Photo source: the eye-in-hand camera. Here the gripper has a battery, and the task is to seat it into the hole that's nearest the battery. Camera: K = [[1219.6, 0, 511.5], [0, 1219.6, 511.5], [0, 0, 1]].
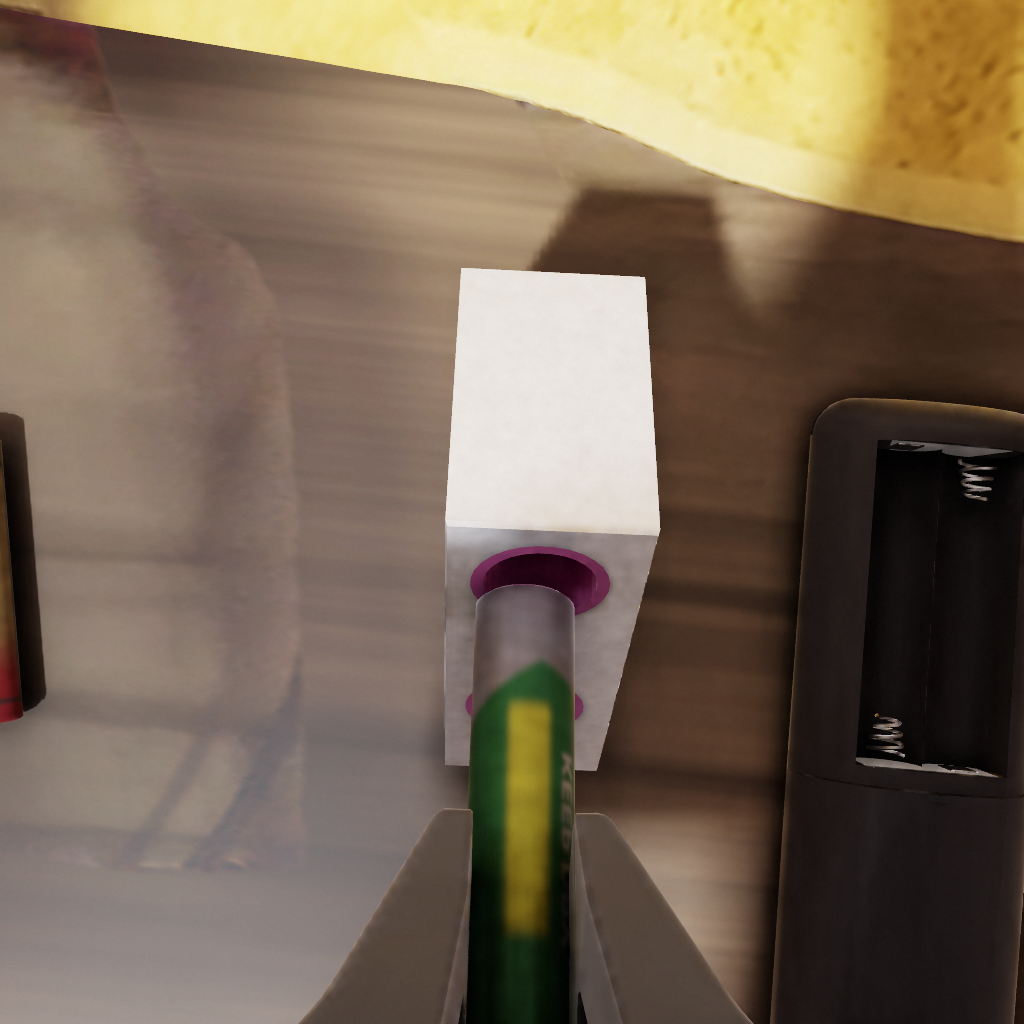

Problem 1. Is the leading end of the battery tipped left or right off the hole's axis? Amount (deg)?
0 deg
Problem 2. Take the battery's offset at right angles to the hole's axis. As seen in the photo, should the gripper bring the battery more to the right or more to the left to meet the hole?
It should bring it more to the right.
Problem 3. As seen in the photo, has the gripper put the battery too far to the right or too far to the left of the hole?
It has put it too far to the left.
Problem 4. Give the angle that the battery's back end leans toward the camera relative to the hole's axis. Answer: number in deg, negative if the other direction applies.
-5
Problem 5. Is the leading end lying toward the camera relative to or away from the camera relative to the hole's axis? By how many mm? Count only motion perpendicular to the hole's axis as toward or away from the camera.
2 mm away
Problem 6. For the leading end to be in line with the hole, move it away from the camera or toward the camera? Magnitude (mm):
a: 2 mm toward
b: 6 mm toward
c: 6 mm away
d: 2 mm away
a
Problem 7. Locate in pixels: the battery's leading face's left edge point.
(475, 601)
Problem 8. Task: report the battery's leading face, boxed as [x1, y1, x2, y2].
[476, 580, 574, 623]
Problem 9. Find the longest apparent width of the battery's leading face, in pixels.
98
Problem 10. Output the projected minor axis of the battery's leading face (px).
43
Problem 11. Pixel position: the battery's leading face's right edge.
(574, 603)
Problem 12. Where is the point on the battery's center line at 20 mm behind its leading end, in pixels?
(521, 790)
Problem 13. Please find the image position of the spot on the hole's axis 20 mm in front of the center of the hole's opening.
(538, 766)
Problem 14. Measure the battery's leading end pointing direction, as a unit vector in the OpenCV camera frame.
[0.02, -0.87, 0.50]
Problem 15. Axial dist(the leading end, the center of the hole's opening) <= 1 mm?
Yes
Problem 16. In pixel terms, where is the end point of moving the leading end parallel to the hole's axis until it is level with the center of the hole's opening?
(525, 596)
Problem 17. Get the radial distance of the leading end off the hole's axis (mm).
3
